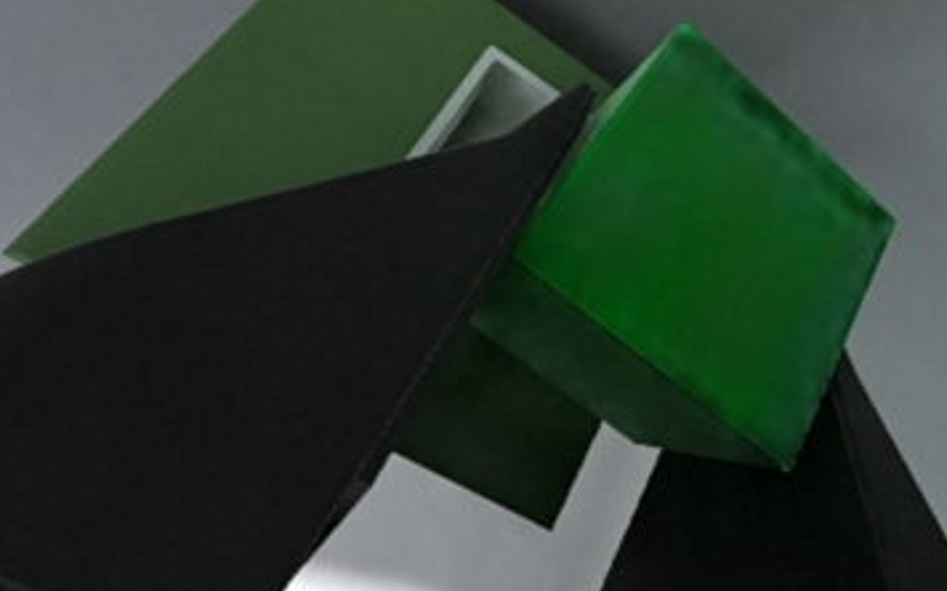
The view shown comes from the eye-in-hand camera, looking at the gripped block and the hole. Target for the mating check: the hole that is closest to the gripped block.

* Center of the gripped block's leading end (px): [603, 284]
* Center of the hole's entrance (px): [538, 201]
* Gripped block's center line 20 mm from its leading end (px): [658, 263]
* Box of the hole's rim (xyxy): [371, 58, 670, 354]
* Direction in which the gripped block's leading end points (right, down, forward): [-0.43, 0.21, 0.88]
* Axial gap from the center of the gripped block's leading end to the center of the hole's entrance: 4.2 mm
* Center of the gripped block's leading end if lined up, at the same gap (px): [545, 194]
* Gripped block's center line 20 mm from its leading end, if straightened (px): [657, 260]
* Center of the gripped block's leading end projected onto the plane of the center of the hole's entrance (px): [594, 288]
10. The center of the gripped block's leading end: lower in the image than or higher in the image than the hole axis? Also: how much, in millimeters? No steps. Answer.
14.6 mm lower
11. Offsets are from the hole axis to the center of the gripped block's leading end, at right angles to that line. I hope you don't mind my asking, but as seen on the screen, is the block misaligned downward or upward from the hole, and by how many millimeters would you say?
Downward, 14.6 mm
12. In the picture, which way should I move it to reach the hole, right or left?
left
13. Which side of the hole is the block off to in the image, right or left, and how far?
Right, 10.9 mm
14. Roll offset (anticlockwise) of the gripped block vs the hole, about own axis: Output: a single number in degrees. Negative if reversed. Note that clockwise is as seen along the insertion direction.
-6
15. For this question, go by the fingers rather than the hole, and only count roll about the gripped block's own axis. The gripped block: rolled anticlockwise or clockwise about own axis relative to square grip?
Clockwise
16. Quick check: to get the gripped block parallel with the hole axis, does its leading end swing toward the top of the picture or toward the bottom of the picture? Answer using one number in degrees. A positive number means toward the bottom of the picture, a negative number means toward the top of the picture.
1
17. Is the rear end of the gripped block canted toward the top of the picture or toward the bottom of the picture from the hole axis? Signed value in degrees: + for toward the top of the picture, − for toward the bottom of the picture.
-1
